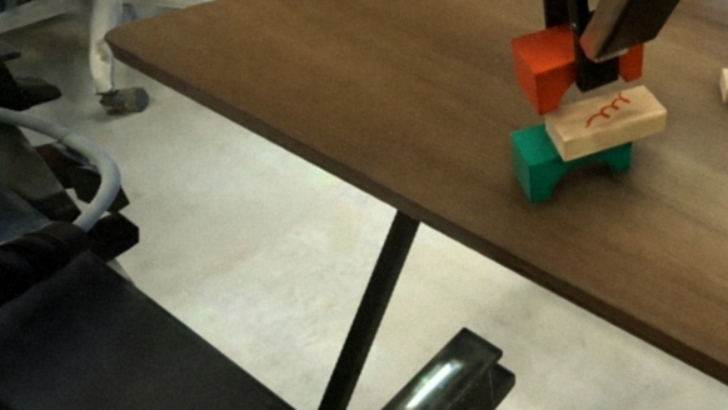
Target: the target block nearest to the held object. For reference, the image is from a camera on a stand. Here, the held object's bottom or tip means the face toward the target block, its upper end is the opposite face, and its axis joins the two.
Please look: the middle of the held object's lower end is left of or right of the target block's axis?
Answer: Left
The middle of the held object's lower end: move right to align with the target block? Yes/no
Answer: Yes
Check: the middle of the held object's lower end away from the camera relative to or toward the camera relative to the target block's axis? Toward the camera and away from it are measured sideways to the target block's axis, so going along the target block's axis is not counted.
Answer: Away
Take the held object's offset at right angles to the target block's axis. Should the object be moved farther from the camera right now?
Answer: No
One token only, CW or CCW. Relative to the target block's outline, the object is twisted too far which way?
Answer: CCW
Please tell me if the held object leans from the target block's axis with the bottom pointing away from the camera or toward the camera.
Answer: Away
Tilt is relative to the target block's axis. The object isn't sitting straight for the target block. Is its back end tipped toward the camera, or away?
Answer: Toward
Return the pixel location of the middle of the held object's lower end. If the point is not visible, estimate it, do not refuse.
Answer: [581, 79]
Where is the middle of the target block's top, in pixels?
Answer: [607, 110]
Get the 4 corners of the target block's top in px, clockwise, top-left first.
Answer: [543, 109], [644, 84], [668, 111], [563, 141]
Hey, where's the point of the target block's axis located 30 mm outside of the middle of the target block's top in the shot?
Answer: [609, 65]
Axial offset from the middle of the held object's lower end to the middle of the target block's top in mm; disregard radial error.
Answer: 12.9 mm
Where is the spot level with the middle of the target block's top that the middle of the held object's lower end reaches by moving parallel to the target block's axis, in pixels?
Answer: [581, 98]
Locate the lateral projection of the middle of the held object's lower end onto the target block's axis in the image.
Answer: [608, 91]
